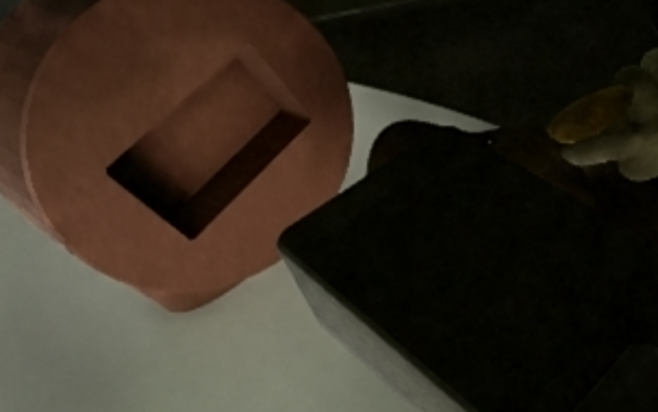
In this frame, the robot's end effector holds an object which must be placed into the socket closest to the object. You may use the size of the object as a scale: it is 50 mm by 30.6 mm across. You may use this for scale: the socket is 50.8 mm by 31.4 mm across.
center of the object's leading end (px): (380, 218)
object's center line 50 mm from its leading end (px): (531, 329)
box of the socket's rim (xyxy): [102, 41, 313, 242]
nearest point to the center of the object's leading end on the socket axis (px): (368, 205)
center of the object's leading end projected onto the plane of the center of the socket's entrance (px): (233, 154)
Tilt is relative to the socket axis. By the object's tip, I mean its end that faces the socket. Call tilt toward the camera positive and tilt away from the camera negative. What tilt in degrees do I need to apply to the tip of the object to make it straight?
-5°
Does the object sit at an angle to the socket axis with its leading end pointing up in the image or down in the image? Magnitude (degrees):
up, 10 deg
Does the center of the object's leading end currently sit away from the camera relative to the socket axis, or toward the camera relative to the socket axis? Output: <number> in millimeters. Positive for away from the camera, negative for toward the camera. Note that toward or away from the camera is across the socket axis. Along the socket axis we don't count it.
5
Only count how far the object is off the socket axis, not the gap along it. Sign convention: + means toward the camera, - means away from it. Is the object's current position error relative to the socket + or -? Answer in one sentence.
The error is -.
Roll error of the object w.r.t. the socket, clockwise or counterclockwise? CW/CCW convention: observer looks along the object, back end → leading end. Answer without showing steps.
clockwise
